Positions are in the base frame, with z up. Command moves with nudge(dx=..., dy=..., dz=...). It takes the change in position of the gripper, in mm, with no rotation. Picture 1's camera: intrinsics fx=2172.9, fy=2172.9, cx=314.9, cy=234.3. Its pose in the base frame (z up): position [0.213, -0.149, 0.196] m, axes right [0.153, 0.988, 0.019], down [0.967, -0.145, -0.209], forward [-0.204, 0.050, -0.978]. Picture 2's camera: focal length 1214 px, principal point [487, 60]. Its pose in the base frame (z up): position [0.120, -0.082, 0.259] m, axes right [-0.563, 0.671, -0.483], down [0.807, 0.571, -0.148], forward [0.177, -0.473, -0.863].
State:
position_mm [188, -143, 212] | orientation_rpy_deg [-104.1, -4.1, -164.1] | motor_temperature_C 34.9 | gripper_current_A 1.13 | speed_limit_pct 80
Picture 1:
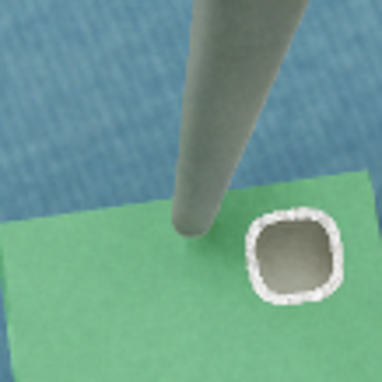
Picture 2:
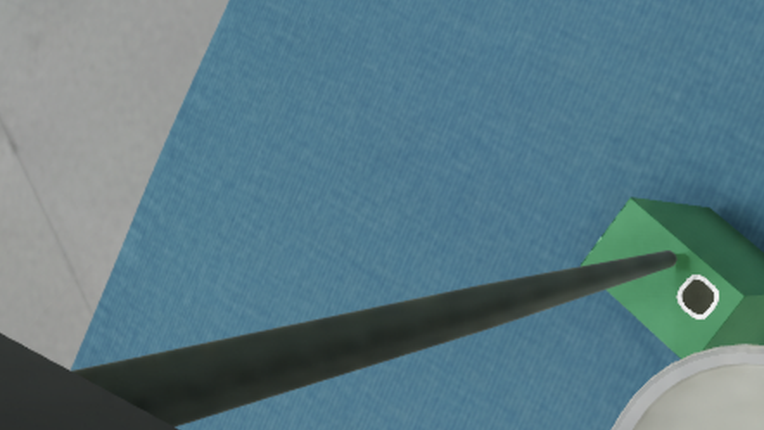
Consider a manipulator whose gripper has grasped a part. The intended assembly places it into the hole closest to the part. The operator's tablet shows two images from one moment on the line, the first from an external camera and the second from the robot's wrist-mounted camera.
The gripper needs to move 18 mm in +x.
nudge(dx=18, dy=0, dz=0)
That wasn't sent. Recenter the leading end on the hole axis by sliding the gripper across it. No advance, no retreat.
nudge(dx=3, dy=8, dz=0)
